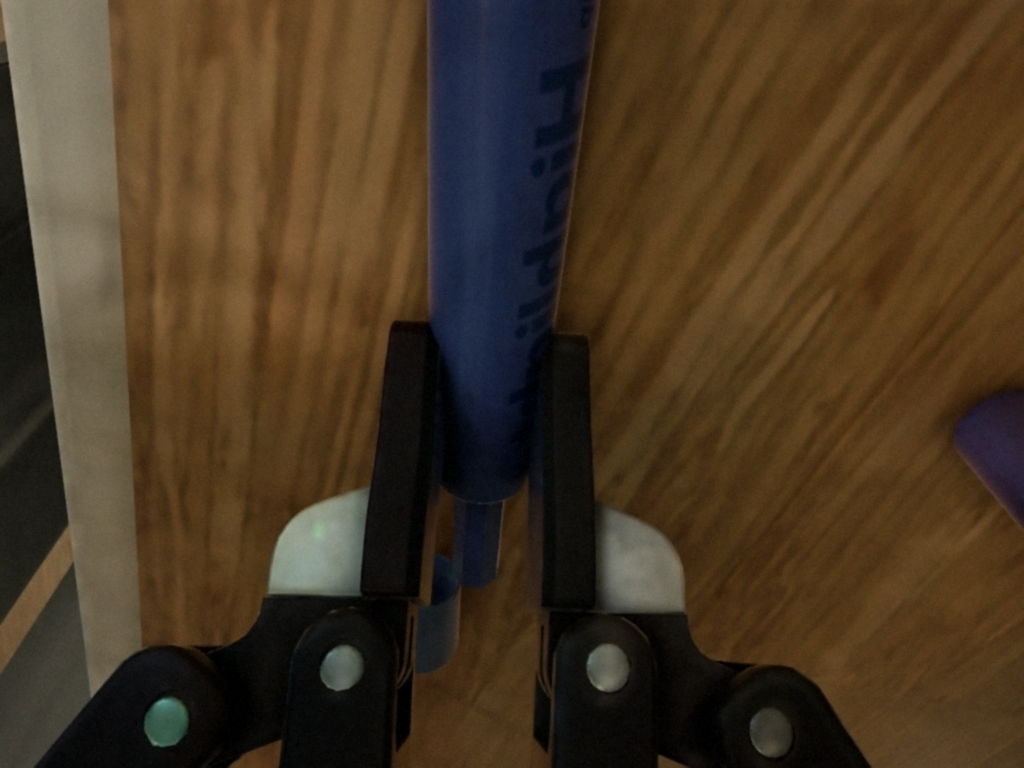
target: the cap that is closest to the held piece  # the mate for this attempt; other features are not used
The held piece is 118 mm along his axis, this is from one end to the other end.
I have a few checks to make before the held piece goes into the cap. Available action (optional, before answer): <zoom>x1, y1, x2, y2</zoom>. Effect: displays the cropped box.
<zoom>240, 380, 620, 760</zoom>
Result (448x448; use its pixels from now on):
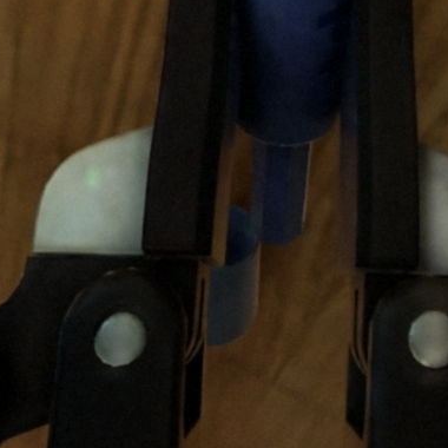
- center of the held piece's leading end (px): (277, 222)
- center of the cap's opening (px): (220, 234)
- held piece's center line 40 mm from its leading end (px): (290, 31)
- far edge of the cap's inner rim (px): (226, 205)
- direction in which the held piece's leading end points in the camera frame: [-0.08, 0.80, 0.60]
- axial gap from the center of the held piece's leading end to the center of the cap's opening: 17 mm
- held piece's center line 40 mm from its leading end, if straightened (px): (313, 34)
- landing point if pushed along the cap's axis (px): (265, 283)
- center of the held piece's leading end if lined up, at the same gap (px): (228, 172)
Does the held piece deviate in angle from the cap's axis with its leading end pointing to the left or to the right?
right
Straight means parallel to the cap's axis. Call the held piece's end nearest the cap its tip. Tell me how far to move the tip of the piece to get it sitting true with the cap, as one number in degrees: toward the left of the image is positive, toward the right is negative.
5°
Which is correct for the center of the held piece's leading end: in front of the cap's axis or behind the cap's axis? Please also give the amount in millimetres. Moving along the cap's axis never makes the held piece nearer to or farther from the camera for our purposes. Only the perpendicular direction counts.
in front, 9 mm
